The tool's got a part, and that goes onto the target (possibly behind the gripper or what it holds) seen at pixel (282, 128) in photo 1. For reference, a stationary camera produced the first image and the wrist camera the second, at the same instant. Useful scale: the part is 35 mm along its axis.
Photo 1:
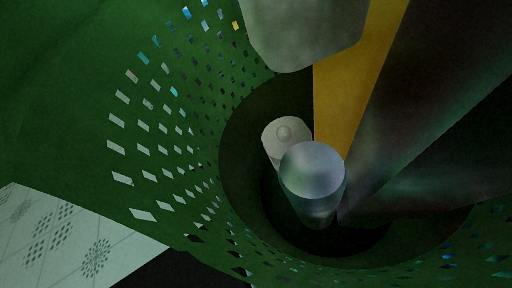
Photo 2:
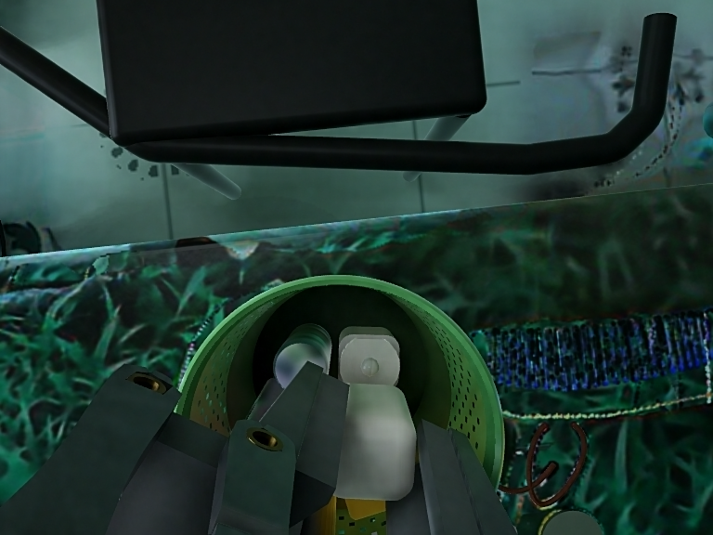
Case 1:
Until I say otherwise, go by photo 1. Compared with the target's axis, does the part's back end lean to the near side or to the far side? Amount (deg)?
0°

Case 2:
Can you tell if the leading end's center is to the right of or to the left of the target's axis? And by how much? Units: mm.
9.4 mm right

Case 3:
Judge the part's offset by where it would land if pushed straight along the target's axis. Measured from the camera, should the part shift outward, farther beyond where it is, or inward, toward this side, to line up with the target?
Inward

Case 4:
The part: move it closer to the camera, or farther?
Closer
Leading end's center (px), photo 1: [299, 36]
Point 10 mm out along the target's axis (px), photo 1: [277, 110]
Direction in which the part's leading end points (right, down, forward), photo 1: [0.26, 0.51, 0.82]
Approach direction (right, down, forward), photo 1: [0.30, 0.51, 0.81]
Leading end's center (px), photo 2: [366, 418]
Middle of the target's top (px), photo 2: [370, 368]
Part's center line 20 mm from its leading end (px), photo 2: [368, 440]
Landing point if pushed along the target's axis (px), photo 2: [363, 396]
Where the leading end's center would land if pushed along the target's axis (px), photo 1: [307, 121]
